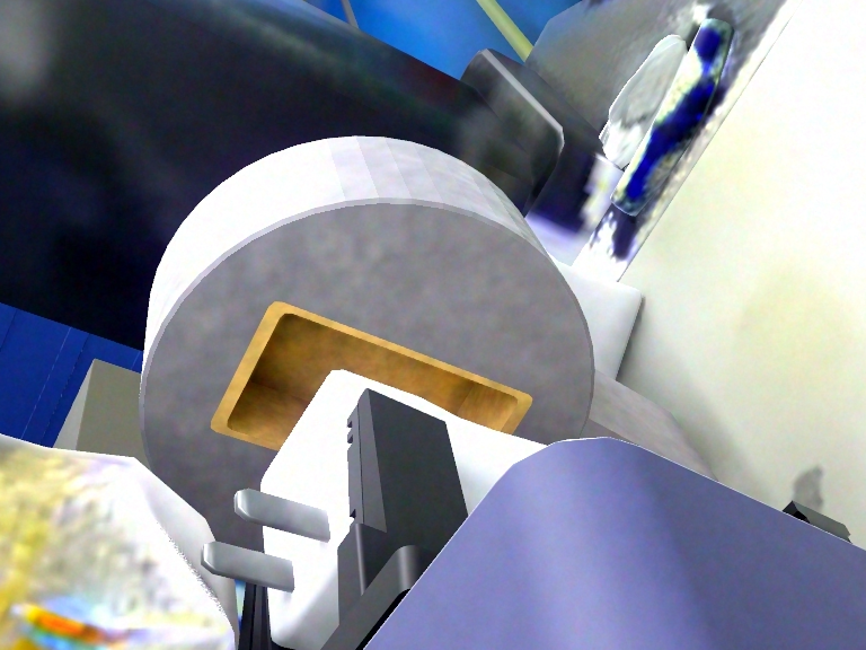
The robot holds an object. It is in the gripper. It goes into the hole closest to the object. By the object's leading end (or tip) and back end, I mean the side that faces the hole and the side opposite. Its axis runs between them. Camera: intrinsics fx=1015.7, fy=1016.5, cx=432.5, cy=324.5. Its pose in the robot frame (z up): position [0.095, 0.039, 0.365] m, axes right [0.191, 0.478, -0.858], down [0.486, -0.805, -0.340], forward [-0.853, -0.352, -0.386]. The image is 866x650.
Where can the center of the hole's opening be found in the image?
[376, 412]
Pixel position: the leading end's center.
[431, 466]
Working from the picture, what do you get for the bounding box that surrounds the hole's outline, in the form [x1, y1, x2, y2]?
[223, 310, 521, 500]
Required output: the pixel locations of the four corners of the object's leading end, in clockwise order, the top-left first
[333, 362], [593, 455], [512, 552], [258, 478]
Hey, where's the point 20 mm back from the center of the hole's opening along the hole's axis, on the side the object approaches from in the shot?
[389, 462]
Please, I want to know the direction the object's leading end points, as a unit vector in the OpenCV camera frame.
[-0.19, -0.57, 0.80]
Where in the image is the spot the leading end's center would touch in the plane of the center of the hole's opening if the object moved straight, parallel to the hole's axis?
[401, 371]
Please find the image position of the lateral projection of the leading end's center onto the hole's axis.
[401, 511]
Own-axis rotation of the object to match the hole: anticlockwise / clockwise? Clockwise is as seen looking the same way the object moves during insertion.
Anticlockwise
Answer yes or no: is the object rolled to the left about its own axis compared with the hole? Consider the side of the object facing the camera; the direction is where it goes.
No
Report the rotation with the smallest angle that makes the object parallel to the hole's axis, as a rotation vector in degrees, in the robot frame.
[0, -3, 5]
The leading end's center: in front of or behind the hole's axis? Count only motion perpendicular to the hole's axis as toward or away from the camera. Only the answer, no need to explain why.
In front
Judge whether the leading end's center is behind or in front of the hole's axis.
In front
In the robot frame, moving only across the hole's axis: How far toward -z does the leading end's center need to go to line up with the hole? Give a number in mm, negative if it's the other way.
-0.2
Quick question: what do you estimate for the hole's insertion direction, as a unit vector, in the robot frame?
[-1.00, 0.00, 0.00]
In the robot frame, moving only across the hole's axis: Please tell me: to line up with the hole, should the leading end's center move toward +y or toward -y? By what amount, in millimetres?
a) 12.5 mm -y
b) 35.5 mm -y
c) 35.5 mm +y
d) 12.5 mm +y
a
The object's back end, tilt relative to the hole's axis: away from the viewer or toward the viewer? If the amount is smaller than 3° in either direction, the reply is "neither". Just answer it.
Away
